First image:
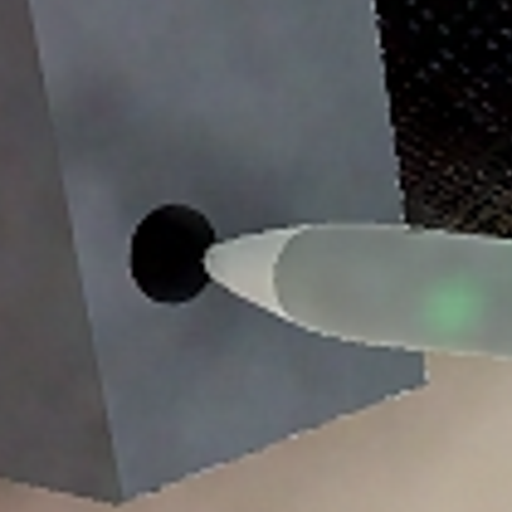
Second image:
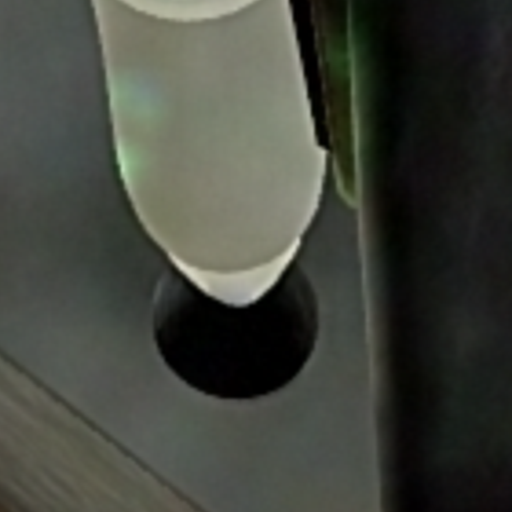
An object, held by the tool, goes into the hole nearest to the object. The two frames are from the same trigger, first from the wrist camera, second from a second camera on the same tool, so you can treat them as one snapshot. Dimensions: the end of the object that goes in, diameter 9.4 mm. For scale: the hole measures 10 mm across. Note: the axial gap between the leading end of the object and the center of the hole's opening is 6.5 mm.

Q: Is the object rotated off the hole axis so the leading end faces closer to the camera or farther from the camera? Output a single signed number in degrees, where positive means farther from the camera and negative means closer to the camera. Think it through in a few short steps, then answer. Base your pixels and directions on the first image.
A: If it were straight, the object would be seen about 39° from end-on
It's seen about 34° from end-on
Its tail end leans 39 - 34 = 5° closer to the camera, so its leading end points farther from the camera
Answer: 5
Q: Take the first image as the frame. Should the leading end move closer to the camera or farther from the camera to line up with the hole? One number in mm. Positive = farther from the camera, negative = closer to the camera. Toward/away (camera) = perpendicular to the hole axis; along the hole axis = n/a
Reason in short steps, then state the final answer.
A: The first image: leading end at [218, 261], hole at [174, 254]
The second image: leading end at [238, 278], hole at [235, 316]
Let g be the gap along the axis, d the offset away from the first image's camera, and s the offset downward in the first image
s ≈ 0.1 mm
In the first image it looks 3.9 mm out along the axis: 0.62 g + 0.79 d = 3.9
In the second image it looks -0.1 mm across the axis (right is positive): 0.81 d + 0.59 s = -0.1
Solving: g = 6.5 mm, d = -0.2 mm
Answer: 0.2
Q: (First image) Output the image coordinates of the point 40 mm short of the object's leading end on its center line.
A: [497, 298]
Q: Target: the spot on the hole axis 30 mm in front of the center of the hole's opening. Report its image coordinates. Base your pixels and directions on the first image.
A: [393, 286]
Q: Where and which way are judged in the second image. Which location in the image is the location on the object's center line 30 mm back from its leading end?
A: [213, 84]
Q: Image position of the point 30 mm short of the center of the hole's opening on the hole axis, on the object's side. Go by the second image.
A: [256, 113]
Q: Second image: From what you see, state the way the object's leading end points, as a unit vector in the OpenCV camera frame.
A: [0.04, 0.54, 0.84]
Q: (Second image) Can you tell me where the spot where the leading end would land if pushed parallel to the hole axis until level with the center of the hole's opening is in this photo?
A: [234, 319]
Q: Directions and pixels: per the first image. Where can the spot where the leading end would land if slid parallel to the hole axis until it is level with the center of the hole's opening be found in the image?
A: [173, 255]
